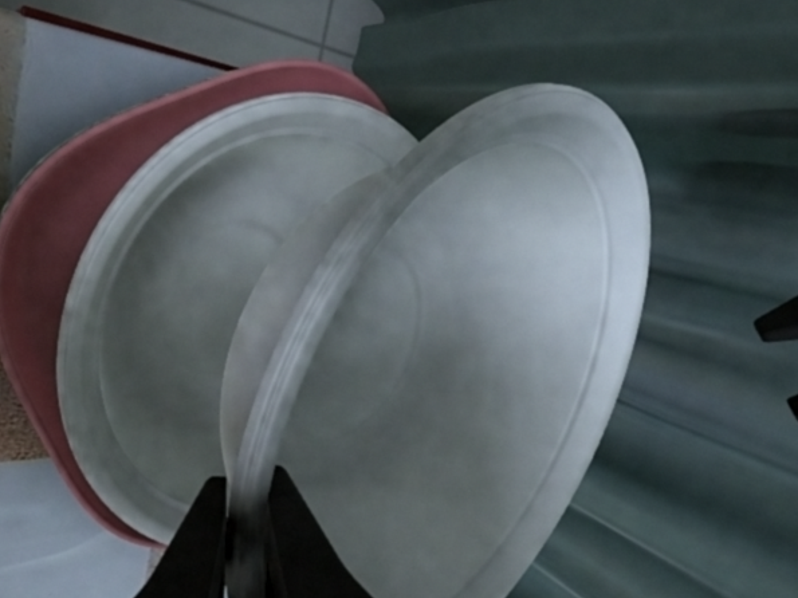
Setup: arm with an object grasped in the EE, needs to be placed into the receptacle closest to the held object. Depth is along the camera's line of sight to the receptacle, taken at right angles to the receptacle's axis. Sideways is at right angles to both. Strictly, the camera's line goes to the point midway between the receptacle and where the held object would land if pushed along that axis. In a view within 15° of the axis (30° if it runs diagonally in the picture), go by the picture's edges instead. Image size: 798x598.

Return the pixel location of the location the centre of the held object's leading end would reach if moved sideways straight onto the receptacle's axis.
(340, 362)
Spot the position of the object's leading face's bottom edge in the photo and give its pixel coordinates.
(278, 474)
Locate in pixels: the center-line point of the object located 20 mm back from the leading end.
(408, 373)
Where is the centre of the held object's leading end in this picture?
(348, 342)
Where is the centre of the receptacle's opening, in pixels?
(303, 340)
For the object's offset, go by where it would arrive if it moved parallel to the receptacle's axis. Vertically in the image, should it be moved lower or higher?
Lower
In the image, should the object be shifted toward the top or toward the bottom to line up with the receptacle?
Toward the bottom
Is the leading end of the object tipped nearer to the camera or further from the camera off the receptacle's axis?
Nearer
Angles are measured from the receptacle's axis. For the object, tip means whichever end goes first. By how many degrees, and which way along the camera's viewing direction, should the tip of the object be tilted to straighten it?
9° away from the camera
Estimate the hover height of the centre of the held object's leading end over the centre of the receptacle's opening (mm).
17.4
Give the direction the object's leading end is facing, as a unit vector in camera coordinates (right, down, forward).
[-0.62, -0.29, 0.73]
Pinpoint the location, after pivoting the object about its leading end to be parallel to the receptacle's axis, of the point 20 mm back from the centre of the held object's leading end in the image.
(401, 370)
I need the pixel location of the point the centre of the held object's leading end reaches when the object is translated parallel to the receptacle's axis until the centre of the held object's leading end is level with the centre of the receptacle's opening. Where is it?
(310, 322)
